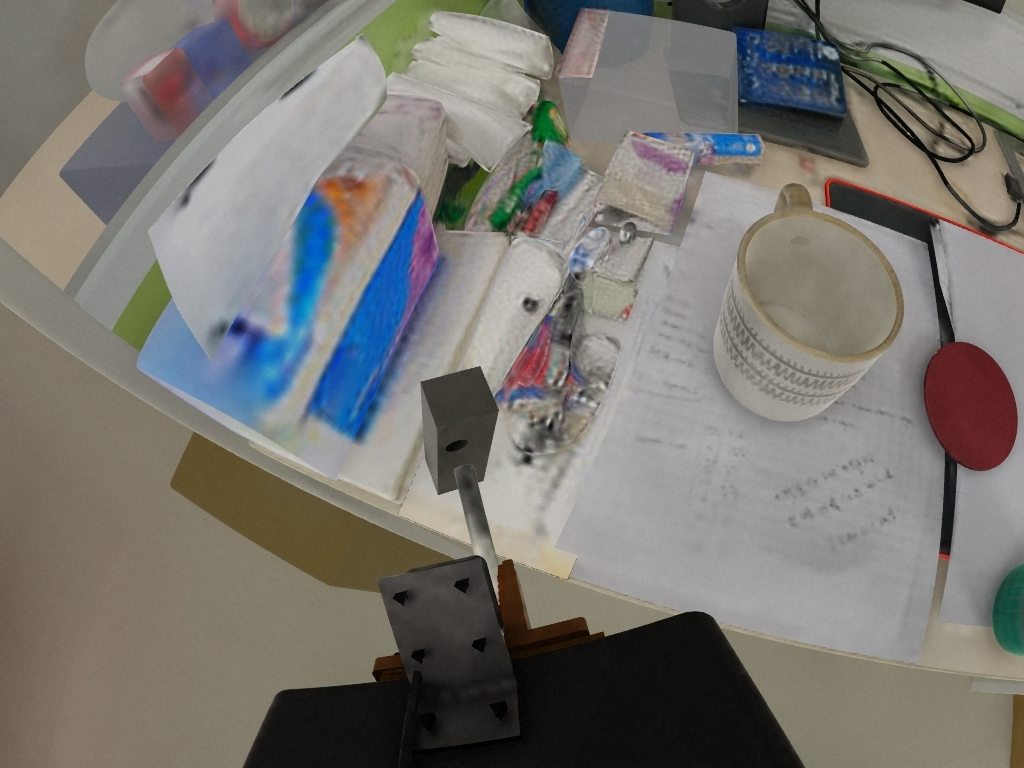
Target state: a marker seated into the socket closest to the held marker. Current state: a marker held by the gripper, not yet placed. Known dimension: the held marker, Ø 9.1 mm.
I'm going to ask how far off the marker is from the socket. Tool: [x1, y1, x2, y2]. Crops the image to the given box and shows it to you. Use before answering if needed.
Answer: [380, 420, 520, 560]
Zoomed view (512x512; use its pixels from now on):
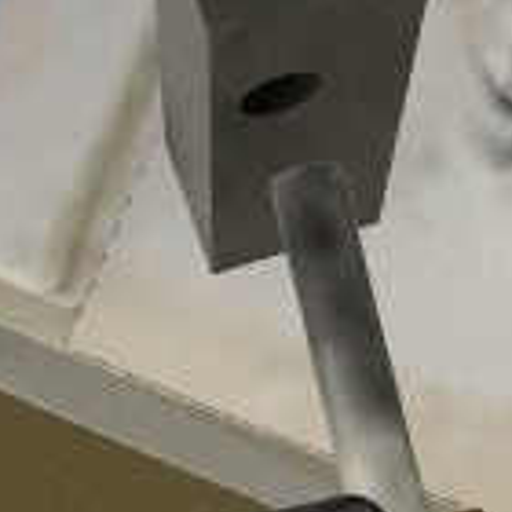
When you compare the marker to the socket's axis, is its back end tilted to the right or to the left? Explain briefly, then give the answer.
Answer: Leading end at (305,171)
30 mm back along its center line: (364,413)
If it were straight, that would be at (393,398)
The difference has a component of 32.6 px to the left
At about 8.62 px/mm, that's 32.6 / 8.62 = 3.8 mm
Its back end leans asin(3.8 / 30) = 7° that way, so its leading end points to the right
Answer: Left
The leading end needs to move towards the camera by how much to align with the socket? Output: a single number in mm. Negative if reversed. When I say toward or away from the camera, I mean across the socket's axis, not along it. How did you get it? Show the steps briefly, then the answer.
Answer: Leading end at (305,171), socket at (280,94)
Gap along the axis ≈ 9.5 mm
Pushed straight in, it lands at (279,102)
Its miss has a component of 7.6 px further from the camera
Scale that way ≈ 3.13 px/mm
Offset = 7.6 / 3.13 = 2.4 mm
Answer: 2.4
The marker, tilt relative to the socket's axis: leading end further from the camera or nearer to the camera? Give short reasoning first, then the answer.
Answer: If it were straight, the marker would be seen about 70° from end-on
It's seen about 77° from end-on
Its back end leans 77 - 70 = 7° further from the camera, so its leading end points nearer to the camera
Answer: Nearer
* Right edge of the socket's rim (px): (321,79)
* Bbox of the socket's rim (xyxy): [238, 72, 321, 115]
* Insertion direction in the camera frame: [-0.37, -0.81, 0.45]
